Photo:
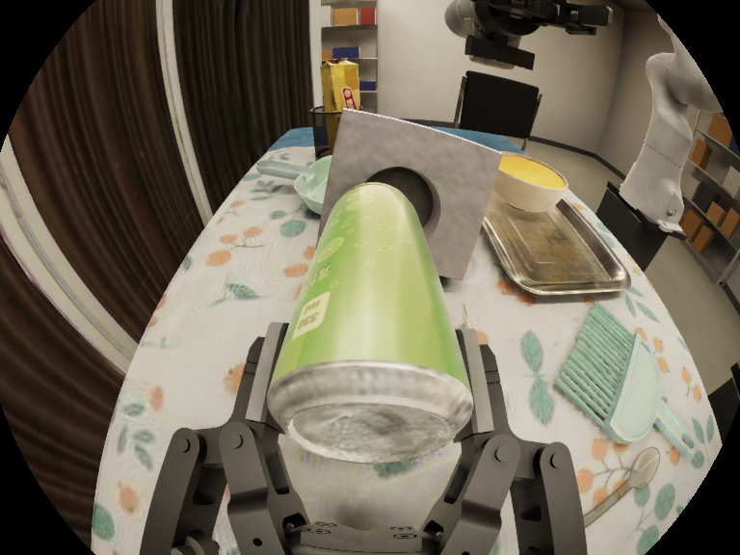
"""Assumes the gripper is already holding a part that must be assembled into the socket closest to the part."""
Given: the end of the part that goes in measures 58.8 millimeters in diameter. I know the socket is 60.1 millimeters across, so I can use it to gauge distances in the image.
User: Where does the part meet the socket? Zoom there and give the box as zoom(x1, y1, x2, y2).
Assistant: zoom(180, 80, 560, 460)
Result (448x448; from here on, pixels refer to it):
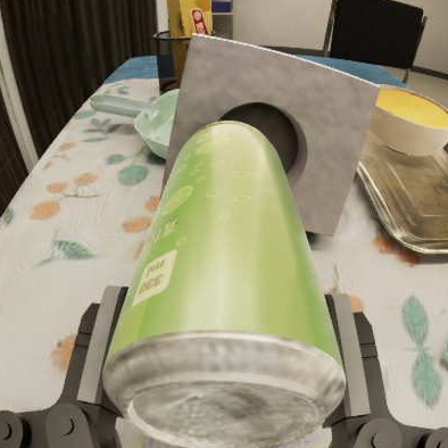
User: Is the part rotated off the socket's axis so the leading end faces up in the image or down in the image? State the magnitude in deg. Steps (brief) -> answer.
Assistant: Leading end at (228, 167)
50 mm back along its center line: (226, 211)
If it were straight, that would be at (228, 192)
The difference has a component of 19.9 px down in the image
At about 2.2 px/mm, that's 19.9 / 2.2 = 9.0 mm
Its tail end leans asin(9.0 / 50) = 10° that way, so its leading end points up in the image
Final answer: up, 10°
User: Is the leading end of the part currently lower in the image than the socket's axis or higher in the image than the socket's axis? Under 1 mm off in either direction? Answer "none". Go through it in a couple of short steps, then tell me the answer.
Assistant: Leading end at (228, 167), socket at (258, 153)
Gap along the axis ≈ 6.1 mm
Pushed straight in, it lands at (228, 165)
Its miss has a component of 12.4 px down in the image
Scale that way ≈ 1.65 px/mm
Offset = 12.4 / 1.65 = 7.5 mm
Final answer: lower
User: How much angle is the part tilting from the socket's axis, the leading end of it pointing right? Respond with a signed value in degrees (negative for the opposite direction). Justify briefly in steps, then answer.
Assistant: Leading end at (228, 167)
50 mm back along its center line: (226, 211)
If it were straight, that would be at (228, 192)
The difference has a component of 2.3 px left
At about 2.32 px/mm, that's 2.3 / 2.32 = 1.0 mm
Its tail end leans asin(1.0 / 50) = 1° that way, so its leading end points right
Final answer: 1
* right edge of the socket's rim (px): (307, 154)
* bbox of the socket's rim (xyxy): [207, 102, 307, 201]
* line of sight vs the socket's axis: 11°
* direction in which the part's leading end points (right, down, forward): [0.03, -0.57, 0.82]
